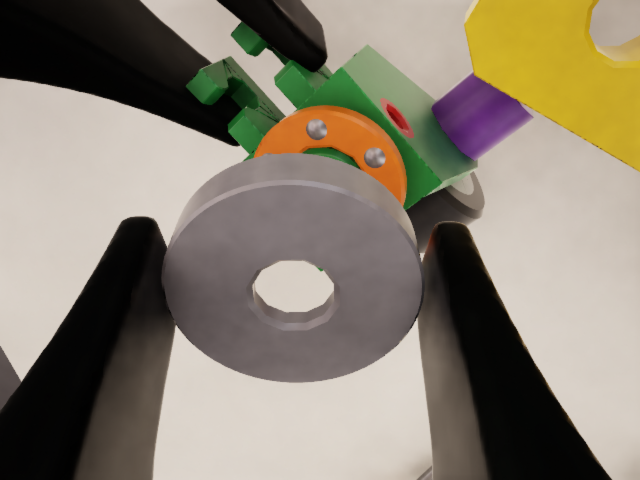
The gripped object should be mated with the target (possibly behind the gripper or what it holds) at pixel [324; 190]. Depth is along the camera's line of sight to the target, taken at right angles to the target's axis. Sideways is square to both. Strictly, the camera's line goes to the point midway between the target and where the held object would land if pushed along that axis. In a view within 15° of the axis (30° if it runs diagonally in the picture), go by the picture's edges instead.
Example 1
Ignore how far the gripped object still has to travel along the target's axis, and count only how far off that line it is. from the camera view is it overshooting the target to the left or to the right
to the right

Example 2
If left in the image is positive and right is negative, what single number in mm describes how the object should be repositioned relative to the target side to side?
+2.7 mm

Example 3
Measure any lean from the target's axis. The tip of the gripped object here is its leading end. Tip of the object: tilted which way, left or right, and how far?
16° to the left

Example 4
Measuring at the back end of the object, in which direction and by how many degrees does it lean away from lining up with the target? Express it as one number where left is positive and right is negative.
-16°
